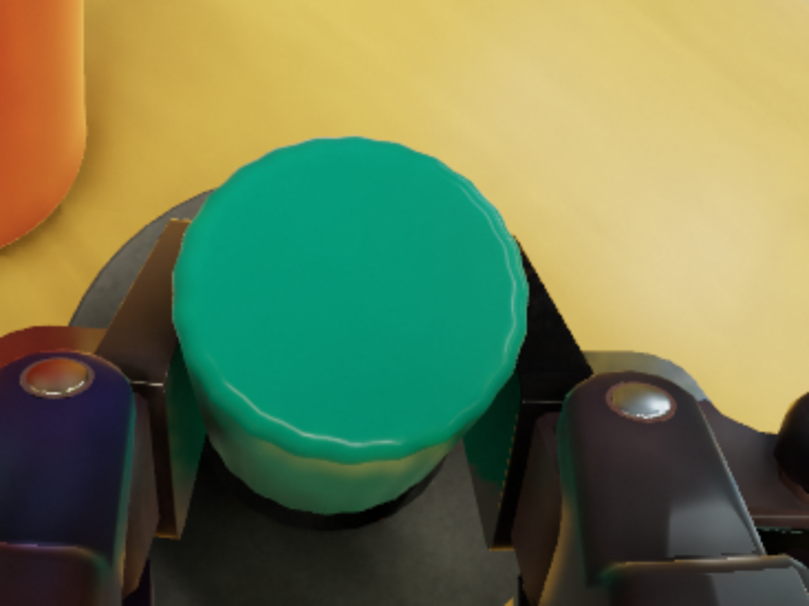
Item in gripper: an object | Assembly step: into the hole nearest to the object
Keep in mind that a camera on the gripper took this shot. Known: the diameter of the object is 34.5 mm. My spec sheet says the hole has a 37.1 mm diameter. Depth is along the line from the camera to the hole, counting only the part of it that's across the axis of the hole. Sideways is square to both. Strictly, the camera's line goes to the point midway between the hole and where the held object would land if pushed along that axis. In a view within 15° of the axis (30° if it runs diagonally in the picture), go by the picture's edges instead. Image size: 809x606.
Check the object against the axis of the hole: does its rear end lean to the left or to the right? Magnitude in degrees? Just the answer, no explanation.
3.2 deg left

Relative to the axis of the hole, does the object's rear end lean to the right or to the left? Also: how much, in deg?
3.2 deg left
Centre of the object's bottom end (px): (329, 391)
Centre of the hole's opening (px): (327, 402)
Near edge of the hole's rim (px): (269, 519)
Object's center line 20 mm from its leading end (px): (340, 344)
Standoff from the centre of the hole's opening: 0.45 cm
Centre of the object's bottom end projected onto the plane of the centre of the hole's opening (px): (325, 398)
